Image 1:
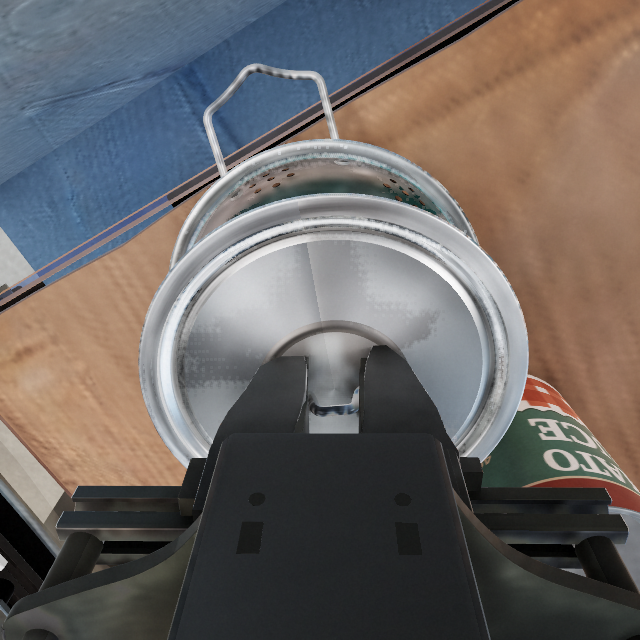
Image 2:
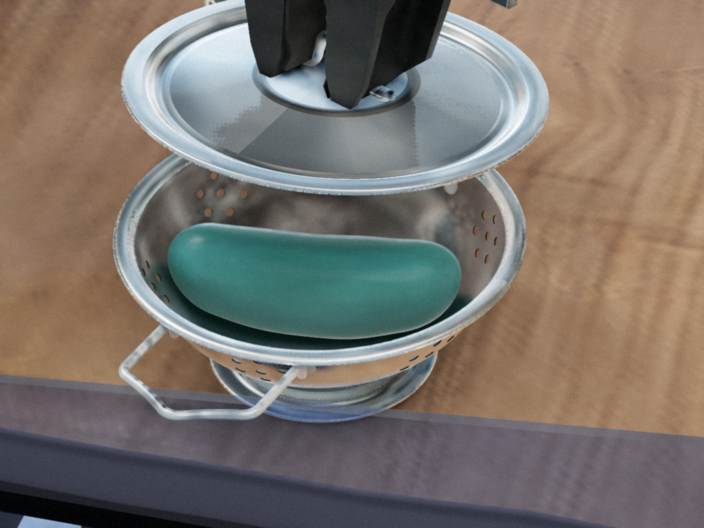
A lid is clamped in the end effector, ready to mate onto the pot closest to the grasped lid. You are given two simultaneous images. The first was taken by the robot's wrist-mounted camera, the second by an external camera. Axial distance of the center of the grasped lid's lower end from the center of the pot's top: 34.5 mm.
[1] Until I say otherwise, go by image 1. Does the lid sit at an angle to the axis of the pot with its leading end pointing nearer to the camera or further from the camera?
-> Nearer
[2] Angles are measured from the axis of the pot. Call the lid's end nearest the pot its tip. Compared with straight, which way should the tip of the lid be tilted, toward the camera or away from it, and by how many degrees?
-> Away from the camera, 7°
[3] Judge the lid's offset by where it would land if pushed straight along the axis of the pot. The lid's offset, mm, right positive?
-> 1.0 mm
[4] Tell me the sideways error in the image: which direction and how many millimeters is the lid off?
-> Right, 1.0 mm
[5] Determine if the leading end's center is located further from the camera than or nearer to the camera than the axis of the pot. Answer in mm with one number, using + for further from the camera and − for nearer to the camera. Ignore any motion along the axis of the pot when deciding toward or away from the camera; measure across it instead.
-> 7.9
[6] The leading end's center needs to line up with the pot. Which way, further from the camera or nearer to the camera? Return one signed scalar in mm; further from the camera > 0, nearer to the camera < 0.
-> -7.9
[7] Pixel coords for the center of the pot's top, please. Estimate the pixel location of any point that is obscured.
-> (326, 306)
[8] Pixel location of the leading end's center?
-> (333, 378)
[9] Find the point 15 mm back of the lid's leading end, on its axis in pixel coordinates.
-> (336, 413)
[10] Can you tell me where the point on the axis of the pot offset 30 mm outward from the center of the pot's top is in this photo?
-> (328, 344)
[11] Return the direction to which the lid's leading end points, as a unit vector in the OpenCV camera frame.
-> [-0.02, -0.47, 0.88]
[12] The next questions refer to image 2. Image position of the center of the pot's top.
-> (319, 226)
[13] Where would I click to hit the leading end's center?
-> (335, 92)
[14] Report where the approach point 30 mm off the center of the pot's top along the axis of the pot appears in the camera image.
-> (316, 124)
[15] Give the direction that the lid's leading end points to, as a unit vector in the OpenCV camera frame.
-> [-0.05, 0.84, 0.53]
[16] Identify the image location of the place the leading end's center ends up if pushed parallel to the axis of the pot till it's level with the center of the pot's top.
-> (338, 210)
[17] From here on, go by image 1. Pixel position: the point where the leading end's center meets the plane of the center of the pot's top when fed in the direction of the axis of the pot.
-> (331, 329)
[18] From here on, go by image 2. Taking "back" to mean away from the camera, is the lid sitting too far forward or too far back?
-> too far back
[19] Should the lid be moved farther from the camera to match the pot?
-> No
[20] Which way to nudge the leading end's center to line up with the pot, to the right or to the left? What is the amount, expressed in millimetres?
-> Left, 4.6 mm
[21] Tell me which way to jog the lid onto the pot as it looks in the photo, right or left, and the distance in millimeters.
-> Left, 4.6 millimeters
